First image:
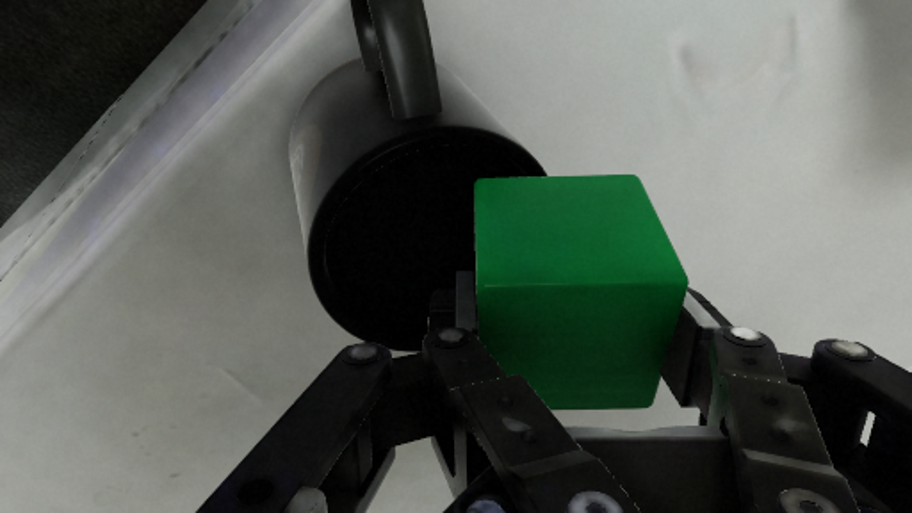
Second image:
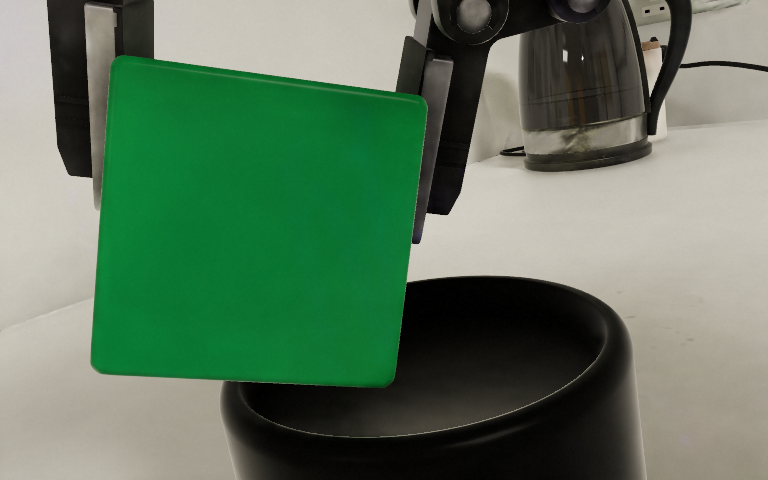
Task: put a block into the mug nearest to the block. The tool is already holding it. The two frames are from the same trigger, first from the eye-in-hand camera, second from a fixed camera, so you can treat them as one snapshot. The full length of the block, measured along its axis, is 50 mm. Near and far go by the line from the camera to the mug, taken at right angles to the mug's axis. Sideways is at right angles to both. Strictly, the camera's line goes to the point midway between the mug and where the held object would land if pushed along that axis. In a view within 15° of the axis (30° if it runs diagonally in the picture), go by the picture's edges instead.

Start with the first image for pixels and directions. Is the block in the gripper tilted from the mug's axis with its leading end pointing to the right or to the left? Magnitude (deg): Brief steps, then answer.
Leading end at [550, 239]
50 mm back along its center line: [574, 355]
If it were straight, that would be at [632, 338]
The difference has a component of 58.1 px to the left
At about 3.91 px/mm, that's 58.1 / 3.91 = 14.9 mm
Its rear end leans asin(14.9 / 50) = 17° that way, so its leading end points to the right
=> right, 17°

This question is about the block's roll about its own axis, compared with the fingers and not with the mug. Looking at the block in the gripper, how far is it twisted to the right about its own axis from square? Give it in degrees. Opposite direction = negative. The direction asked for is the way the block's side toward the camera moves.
-1
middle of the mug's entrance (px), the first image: [443, 256]
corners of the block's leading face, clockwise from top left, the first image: [473, 176], [639, 171], [616, 293], [476, 296]
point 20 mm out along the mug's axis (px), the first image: [460, 291]
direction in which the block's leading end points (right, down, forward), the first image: [0.01, -0.62, 0.78]
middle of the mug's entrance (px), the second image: [417, 337]
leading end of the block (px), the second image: [250, 342]
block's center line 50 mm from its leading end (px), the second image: [274, 90]
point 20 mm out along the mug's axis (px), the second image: [402, 249]
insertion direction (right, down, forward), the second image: [0.17, 0.96, 0.23]
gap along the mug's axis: 8.9 mm
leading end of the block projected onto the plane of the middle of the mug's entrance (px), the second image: [259, 382]
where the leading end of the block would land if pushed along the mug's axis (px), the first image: [539, 226]

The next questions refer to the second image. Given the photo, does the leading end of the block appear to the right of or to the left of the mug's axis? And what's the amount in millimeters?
left, 34.3 mm
